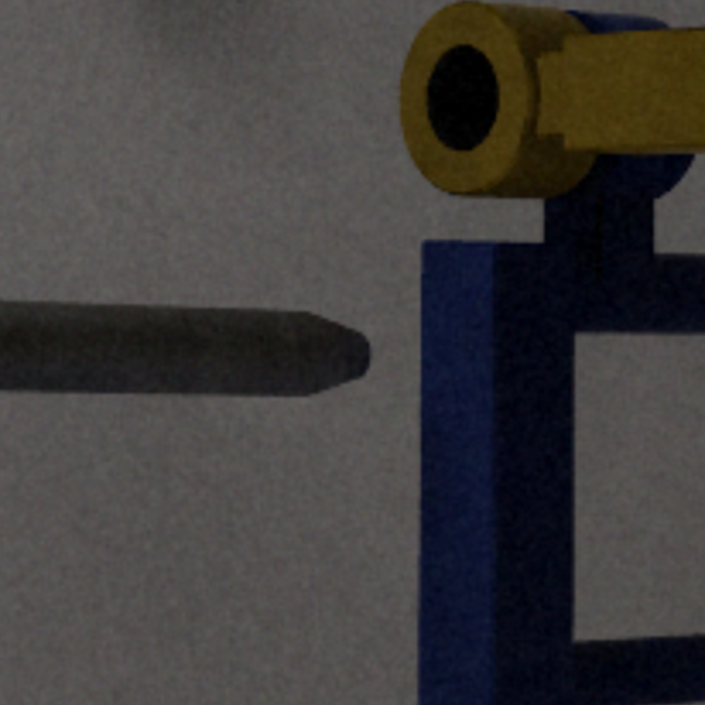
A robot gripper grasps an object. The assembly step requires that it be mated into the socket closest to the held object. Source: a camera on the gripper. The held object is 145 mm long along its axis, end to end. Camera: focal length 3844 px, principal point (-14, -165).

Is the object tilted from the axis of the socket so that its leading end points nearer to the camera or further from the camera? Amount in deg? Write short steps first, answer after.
Leading end at (354, 355)
30 mm back along its center line: (19, 346)
If it were straight, that would be at (11, 354)
The difference has a component of 7.4 px nearer to the camera
At about 8.92 px/mm, that's 7.4 / 8.92 = 0.8 mm
Its rear end leans asin(0.8 / 30) = 2° that way, so its leading end points further from the camera
=> further, 2°

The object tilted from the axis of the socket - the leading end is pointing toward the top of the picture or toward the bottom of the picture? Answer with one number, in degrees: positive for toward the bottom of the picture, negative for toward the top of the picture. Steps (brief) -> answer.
Leading end at (354, 355)
30 mm back along its center line: (19, 346)
If it were straight, that would be at (11, 354)
The difference has a component of 8.9 px toward the top of the picture
At about 15.24 px/mm, that's 8.9 / 15.24 = 0.6 mm
Its rear end leans asin(0.6 / 30) = 1° that way, so its leading end points toward the bottom of the picture
=> 1

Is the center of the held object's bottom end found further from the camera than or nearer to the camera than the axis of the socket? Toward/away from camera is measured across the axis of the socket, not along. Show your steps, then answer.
Leading end at (354, 355), socket at (462, 98)
Gap along the axis ≈ 6.2 mm
Pushed straight in, it lands at (420, 355)
Its miss has a component of 37.1 px further from the camera
Scale that way ≈ 9.49 px/mm
Offset = 37.1 / 9.49 = 3.9 mm
=> further
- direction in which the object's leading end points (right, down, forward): [0.80, 0.10, 0.60]
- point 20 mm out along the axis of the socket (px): (245, 86)
